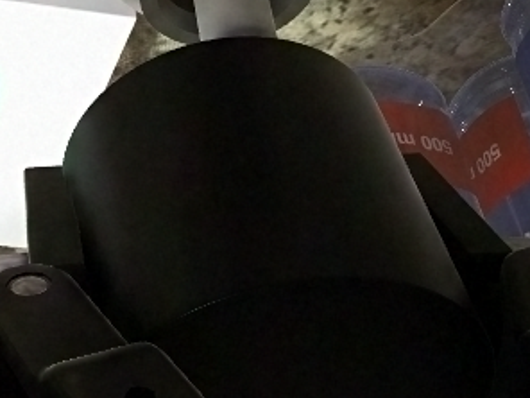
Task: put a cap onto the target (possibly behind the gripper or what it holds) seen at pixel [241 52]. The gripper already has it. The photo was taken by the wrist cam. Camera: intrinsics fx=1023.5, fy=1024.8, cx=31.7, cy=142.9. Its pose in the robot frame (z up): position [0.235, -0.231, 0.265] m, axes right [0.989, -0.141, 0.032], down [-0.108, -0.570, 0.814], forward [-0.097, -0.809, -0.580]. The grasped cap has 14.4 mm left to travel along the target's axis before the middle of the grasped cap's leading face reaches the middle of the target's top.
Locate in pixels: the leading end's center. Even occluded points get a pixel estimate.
[221, 167]
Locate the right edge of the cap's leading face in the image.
[383, 130]
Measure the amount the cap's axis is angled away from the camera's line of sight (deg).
44°
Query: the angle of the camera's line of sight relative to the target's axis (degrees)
51°
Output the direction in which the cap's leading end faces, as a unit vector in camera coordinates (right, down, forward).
[-0.05, -0.66, 0.75]
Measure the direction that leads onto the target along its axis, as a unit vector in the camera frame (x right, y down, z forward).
[-0.03, -0.81, 0.58]
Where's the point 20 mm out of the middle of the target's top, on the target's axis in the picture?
[261, 155]
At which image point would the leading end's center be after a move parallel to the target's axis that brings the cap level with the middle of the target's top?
[209, 96]
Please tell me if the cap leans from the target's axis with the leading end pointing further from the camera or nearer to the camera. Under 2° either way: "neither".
Further
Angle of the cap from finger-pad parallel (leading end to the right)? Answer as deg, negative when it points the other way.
-1
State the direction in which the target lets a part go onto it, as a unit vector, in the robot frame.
[0.00, 0.00, -1.00]
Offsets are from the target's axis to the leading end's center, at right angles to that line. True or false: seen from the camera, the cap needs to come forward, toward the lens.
True
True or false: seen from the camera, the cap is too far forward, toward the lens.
False
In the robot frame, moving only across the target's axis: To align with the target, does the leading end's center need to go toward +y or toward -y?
+y
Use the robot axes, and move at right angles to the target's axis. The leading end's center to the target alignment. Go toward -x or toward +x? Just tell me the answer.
+x
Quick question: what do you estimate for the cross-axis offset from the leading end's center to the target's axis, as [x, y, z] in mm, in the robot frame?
[5.1, 10.6, 0.0]
